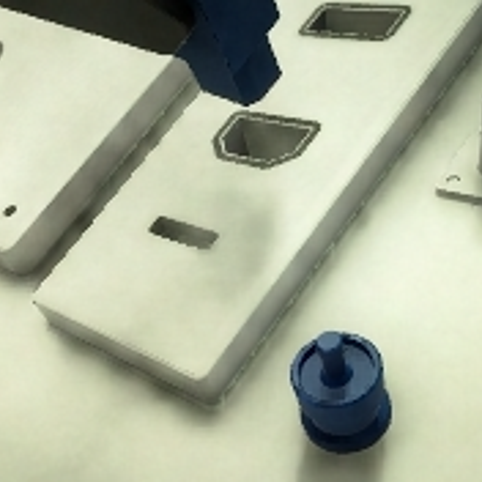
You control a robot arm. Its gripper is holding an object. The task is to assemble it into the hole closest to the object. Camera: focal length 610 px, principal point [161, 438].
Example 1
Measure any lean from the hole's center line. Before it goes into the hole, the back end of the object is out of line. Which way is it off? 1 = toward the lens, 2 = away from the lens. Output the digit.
1
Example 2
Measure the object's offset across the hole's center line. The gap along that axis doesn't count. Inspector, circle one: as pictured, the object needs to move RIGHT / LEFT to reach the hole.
Right
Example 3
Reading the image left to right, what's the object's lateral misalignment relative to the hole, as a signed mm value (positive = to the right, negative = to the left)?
-1.3 mm
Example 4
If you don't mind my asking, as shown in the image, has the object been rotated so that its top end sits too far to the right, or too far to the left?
Its top end sits 8° too far to the left.
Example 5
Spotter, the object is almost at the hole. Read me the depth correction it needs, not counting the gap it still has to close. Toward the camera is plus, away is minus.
-2.5 mm
